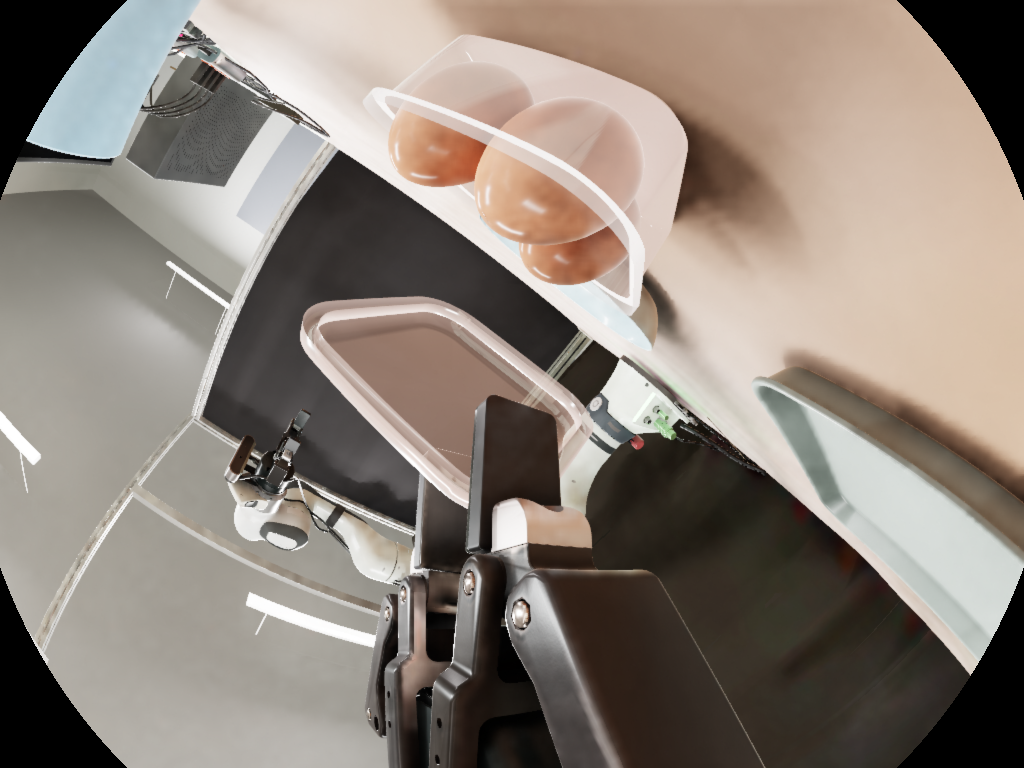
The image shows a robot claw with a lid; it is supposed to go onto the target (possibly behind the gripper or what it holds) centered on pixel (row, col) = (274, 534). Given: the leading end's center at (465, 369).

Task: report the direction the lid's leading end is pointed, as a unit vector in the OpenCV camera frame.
[0.50, -0.76, -0.41]
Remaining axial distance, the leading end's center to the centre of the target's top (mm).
43.9 mm
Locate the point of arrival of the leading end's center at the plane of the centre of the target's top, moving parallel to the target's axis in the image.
(538, 276)
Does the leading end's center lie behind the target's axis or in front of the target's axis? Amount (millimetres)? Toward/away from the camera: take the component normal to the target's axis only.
Can't tell exactly from this view: probably between 7.0 mm in front and 12.0 mm behind. I'd look again from closer, or from another side.
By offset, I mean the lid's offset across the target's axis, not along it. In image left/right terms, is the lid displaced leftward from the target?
No
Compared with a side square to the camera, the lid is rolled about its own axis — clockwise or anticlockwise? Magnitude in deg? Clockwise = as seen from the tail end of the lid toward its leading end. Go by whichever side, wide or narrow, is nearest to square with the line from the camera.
anticlockwise, 21.5°
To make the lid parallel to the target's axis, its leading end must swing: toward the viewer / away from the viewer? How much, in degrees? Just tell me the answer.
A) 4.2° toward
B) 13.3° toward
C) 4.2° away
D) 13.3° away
D
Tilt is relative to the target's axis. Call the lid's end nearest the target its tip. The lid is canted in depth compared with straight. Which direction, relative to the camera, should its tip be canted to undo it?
Away from the camera
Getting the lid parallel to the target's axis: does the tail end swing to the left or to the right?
left
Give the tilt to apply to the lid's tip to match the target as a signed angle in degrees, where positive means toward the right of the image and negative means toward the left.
+6.9°
